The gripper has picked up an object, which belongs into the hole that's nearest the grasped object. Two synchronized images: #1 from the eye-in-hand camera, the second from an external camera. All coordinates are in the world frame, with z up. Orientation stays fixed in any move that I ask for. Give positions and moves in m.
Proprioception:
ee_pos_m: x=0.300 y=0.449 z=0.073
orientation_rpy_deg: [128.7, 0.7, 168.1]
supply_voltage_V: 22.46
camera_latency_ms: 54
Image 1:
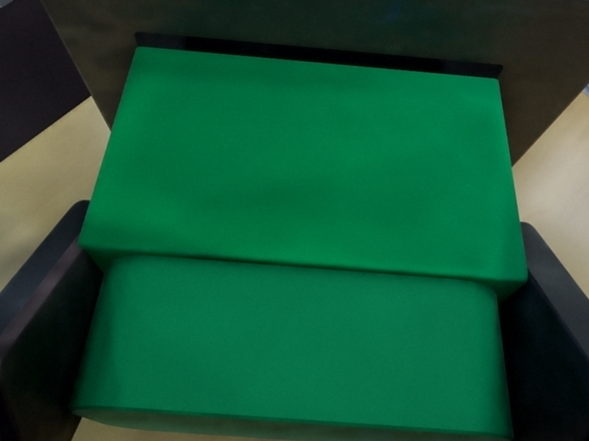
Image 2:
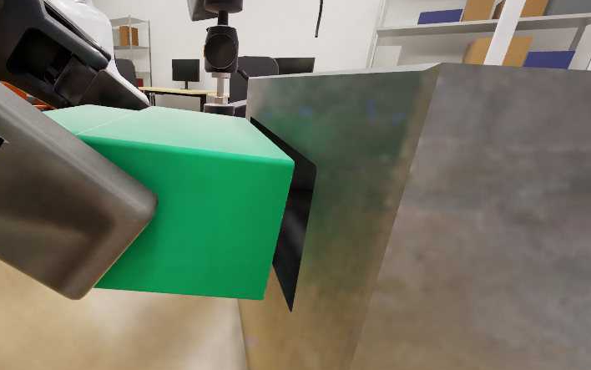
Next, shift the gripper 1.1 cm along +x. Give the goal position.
x=0.311 y=0.449 z=0.073
